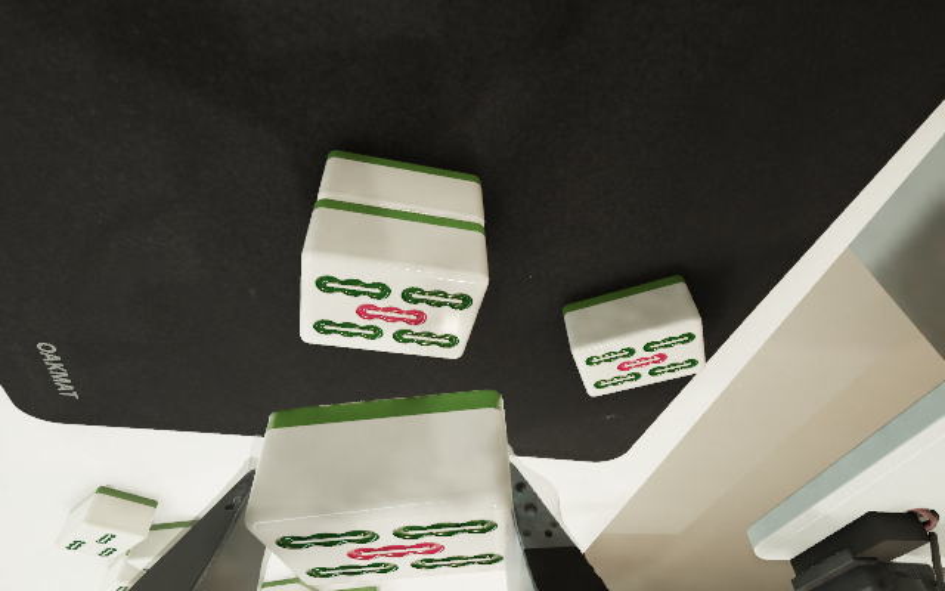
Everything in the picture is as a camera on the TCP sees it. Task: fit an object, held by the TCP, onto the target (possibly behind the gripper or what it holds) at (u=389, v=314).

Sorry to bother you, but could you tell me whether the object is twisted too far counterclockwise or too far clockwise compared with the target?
Counterclockwise
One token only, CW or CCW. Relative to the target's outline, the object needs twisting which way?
CW
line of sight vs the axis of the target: 48.5 degrees
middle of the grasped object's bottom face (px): (400, 441)
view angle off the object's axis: 60.7 degrees
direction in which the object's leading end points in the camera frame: [-0.04, -0.72, 0.70]
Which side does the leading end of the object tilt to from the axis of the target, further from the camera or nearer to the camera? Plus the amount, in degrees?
further, 0.6 degrees
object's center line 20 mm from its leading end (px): (394, 541)
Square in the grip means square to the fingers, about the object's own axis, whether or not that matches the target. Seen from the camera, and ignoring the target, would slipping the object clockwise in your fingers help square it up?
Yes
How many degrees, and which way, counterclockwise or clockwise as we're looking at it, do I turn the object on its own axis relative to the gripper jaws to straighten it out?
8.1 degrees clockwise
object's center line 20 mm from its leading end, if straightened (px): (395, 541)
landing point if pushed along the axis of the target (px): (407, 314)
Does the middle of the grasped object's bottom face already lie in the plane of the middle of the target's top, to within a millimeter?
no
